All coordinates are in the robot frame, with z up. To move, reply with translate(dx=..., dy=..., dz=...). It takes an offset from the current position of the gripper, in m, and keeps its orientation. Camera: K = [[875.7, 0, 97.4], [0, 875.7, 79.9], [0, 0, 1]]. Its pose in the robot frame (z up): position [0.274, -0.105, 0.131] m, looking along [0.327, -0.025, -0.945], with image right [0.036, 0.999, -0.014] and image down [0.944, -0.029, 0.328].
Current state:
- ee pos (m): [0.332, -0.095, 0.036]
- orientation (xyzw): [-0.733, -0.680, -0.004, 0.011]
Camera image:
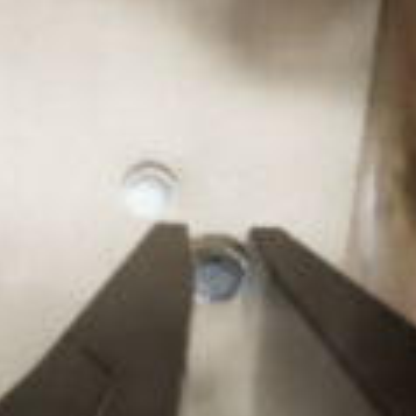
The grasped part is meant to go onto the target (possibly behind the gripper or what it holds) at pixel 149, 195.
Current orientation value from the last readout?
[-0.733, -0.680, -0.004, 0.011]

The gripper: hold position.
translate(dx=0.000, dy=0.000, dz=0.000)
